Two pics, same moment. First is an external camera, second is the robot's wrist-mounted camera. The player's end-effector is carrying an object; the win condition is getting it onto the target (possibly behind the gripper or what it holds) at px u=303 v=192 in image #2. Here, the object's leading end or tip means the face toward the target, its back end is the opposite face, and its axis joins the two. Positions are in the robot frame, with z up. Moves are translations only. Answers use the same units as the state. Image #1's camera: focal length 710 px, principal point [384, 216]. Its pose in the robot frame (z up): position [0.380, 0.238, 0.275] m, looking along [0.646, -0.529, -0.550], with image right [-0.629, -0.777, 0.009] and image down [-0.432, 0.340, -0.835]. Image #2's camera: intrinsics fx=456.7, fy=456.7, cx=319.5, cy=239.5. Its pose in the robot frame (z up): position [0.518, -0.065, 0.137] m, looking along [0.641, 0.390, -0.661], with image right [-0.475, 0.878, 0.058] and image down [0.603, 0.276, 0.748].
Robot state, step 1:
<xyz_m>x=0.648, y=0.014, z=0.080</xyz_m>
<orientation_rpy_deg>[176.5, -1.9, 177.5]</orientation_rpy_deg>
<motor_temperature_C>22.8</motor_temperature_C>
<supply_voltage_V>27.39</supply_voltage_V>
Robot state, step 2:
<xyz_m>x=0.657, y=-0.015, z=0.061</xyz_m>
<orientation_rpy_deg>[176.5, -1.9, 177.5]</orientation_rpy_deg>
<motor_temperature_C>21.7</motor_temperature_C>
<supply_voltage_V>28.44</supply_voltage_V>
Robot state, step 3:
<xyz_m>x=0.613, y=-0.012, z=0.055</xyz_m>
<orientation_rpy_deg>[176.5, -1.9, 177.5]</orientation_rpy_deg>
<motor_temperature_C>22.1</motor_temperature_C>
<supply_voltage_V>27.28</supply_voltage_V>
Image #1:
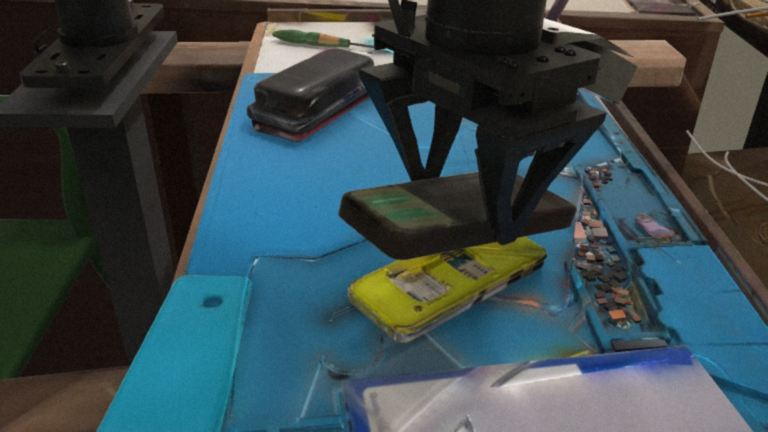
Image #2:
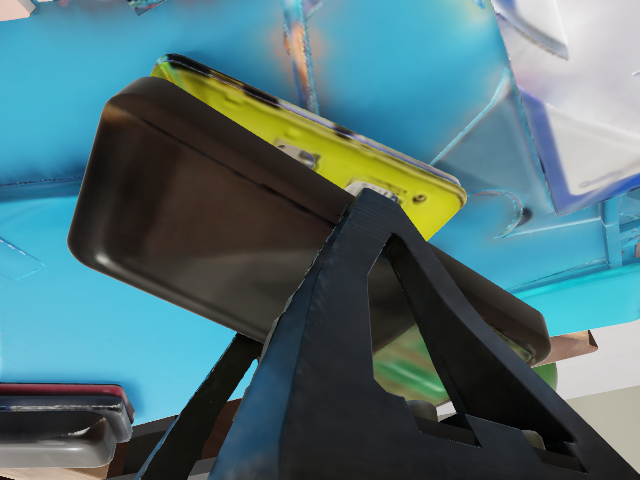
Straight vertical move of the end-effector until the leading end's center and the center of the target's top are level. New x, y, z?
x=0.613, y=-0.012, z=0.018
